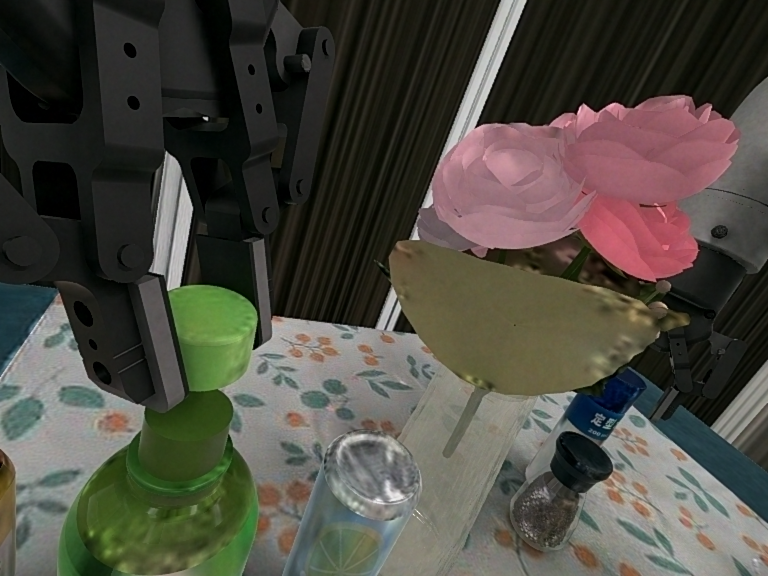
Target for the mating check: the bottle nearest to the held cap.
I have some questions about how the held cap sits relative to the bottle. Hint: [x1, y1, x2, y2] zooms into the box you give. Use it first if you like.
[80, 280, 270, 470]
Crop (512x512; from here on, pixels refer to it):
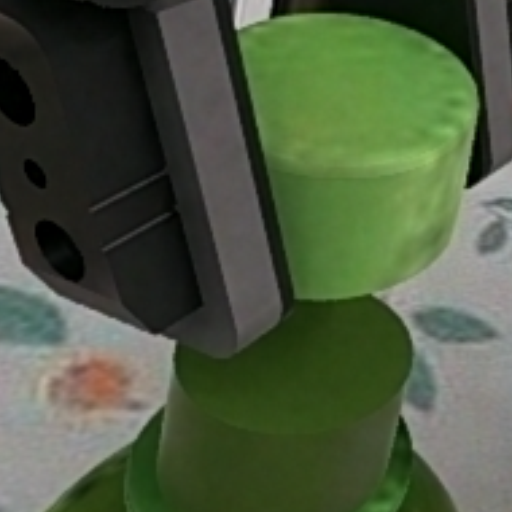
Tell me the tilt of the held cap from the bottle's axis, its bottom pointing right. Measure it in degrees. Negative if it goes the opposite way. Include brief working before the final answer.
Bottom at x=325, y=207
10 mm back along its center line: x=334, y=138
If it were straight, that would be at x=340, y=135
The difference has a component of 4.8 px left
At about 9.77 px/mm, that's 4.8 / 9.77 = 0.5 mm
Its upper end leans asin(0.5 / 10) = 3° that way, so its bottom points right
So: +3
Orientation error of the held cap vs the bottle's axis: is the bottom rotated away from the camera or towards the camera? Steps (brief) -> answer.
Bottom at x=325, y=207
10 mm back along its center line: x=334, y=138
If it were straight, that would be at x=340, y=135
The difference has a component of 4.2 px towards the camera
At about 5.05 px/mm, that's 4.2 / 5.05 = 0.8 mm
Its upper end leans asin(0.8 / 10) = 5° that way, so its bottom points away from the camera
So: away
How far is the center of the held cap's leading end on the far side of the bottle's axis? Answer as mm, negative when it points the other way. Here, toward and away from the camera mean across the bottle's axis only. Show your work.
Bottom at x=325, y=207, bottle at x=299, y=349
Gap along the axis ≈ 19.1 mm
Pushed straight on, it lands at x=300, y=334
Its miss has a component of 15.4 px away from the camera
Scale that way ≈ 6.01 px/mm
Offset = 15.4 / 6.01 = 2.6 mm
So: +2.6
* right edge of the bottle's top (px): x=414, y=357
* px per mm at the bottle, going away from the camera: 6.1
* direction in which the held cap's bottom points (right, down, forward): [-0.31, 0.84, 0.46]
